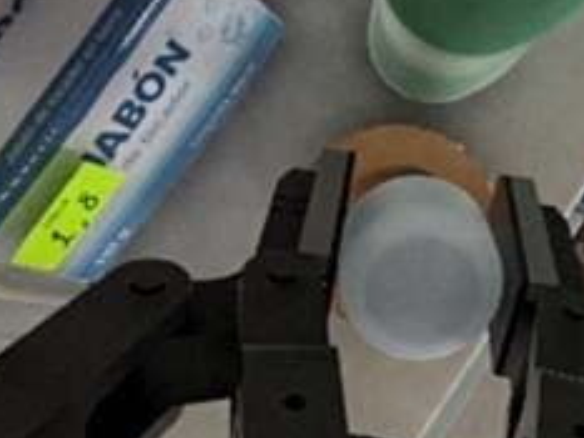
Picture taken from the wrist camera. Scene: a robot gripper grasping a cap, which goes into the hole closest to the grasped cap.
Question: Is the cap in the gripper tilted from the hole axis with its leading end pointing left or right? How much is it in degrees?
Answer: right, 1.4 deg
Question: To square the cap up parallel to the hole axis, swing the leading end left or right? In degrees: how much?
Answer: left, 1.4 deg
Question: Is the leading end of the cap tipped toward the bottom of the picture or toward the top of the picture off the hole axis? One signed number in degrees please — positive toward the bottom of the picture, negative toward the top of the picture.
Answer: -11.6
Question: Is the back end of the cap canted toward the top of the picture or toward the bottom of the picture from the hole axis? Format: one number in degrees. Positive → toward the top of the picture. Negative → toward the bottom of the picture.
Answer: -11.6
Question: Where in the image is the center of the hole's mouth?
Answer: (397, 228)
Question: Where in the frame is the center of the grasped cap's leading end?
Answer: (415, 247)
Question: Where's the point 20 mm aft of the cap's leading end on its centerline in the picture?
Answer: (420, 284)
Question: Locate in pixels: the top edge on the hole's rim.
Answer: (397, 164)
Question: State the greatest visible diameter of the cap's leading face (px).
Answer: 151 px
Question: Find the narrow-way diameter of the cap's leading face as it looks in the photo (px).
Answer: 140 px
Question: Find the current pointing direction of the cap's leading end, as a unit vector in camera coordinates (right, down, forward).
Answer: [-0.13, -0.22, 0.97]
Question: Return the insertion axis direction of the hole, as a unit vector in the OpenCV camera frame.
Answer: [-0.15, -0.02, 0.99]
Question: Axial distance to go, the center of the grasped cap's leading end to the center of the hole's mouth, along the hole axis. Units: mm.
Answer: Hard to tell when looking along the axis: probably 26 to 48 mm. A side view would settle it.
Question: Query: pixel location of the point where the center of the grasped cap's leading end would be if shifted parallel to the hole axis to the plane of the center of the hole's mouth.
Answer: (405, 226)
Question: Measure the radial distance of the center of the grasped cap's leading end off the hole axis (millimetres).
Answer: 2 mm
